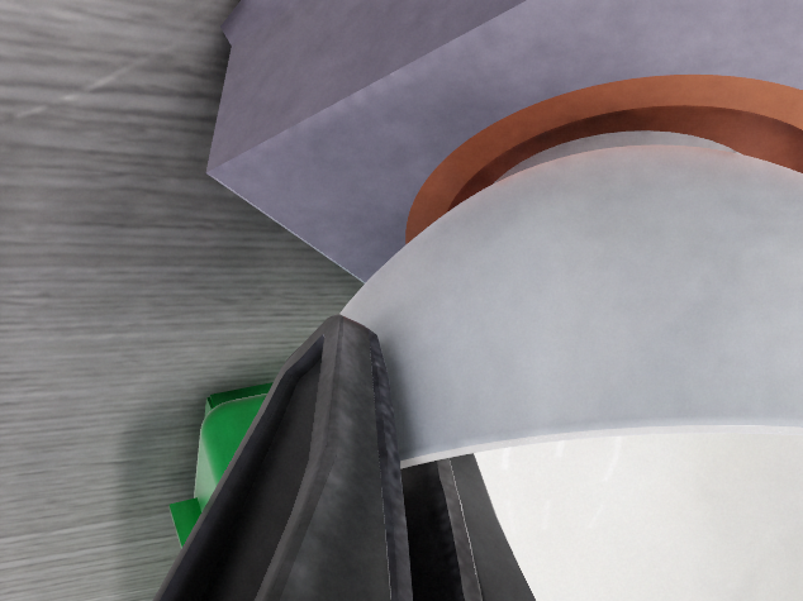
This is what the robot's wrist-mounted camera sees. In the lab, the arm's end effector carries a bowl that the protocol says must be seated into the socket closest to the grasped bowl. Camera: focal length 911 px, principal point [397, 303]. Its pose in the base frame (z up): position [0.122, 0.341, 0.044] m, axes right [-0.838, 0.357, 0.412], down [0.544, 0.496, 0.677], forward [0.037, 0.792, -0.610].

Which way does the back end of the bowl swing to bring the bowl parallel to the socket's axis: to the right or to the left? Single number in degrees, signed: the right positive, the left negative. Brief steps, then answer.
Leading end at [618, 226]
50 mm back along its center line: [638, 478]
If it were straight, that would be at [641, 477]
The difference has a component of 3.3 px to the left
At about 6.37 px/mm, that's 3.3 / 6.37 = 0.5 mm
Its back end leans asin(0.5 / 50) = 1° that way, so its leading end points to the right
Final answer: 1
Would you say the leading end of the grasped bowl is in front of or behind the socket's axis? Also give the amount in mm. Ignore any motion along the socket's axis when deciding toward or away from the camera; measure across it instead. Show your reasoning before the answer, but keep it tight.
Leading end at [618, 226], socket at [639, 245]
Gap along the axis ≈ 0.2 mm
Pushed straight in, it lands at [618, 225]
Its miss has a component of 22.7 px toward the viewer
Scale that way ≈ 2.96 px/mm
Offset = 22.7 / 2.96 = 7.7 mm
Final answer: In front, 7.7 mm
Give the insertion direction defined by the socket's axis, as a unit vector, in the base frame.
[-0.49, 0.00, -0.87]
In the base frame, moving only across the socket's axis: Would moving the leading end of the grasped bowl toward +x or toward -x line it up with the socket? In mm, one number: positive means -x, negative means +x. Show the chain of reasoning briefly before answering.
Move to the right ≈ 3.6 mm, along [-0.87, 0.10, 0.49]
Move away from the viewer ≈ 7.7 mm, along [0.09, 1.00, -0.05]
x: 3.6 × -0.87 + 7.7 × 0.09 = -2.4 mm
Final answer: 2.4
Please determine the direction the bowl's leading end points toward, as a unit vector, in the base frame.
[-0.50, 0.00, -0.87]
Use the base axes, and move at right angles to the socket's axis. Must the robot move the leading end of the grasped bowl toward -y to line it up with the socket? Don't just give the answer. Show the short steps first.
Move to the right ≈ 3.6 mm, along [-0.87, 0.10, 0.49]
Move away from the viewer ≈ 7.7 mm, along [0.09, 1.00, -0.05]
y: 3.6 × 0.1 + 7.7 × 1.0 = 8.1 mm
Final answer: No
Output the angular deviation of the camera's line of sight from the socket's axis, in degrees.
56°
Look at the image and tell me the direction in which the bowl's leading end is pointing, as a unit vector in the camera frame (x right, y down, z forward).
[0.06, -0.86, 0.51]
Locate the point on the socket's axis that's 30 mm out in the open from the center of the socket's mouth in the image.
[654, 383]
